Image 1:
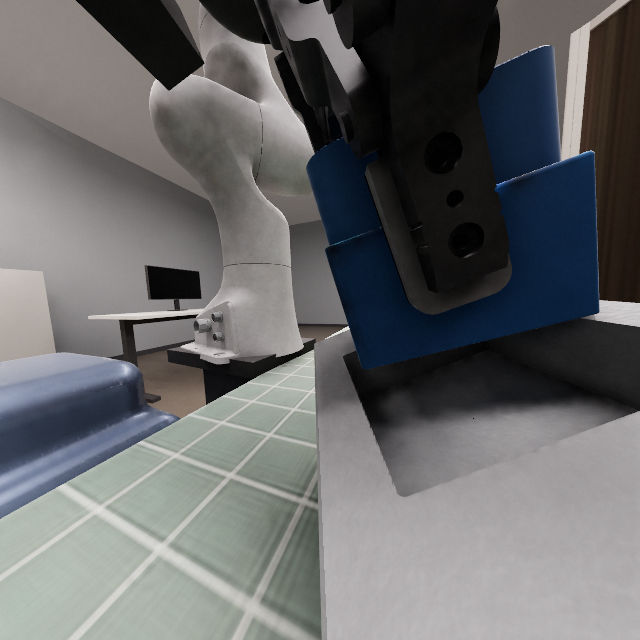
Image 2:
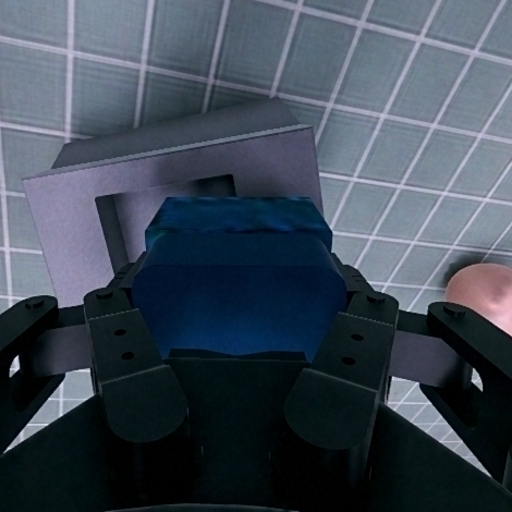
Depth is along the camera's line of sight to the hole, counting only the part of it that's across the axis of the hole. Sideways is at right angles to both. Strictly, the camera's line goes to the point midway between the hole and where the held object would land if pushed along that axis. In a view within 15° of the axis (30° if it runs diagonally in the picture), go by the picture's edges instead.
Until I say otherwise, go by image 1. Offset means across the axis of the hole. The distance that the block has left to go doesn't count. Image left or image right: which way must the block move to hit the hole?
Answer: Image right
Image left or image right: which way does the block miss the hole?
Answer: Image left
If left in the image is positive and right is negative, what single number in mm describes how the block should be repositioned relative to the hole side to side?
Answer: -4.4 mm
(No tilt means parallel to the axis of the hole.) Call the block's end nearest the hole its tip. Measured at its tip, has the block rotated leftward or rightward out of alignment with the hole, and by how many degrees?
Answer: Leftward, 3.9°
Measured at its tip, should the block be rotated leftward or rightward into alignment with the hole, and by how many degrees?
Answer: Rightward, 3.9°
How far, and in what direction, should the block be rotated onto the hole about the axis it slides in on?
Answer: 9.5 degrees counterclockwise
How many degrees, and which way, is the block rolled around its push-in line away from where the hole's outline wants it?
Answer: 9.5° clockwise.
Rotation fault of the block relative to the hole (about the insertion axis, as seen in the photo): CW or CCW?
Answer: CW
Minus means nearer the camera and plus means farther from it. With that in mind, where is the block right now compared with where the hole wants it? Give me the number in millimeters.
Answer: +28.2 mm
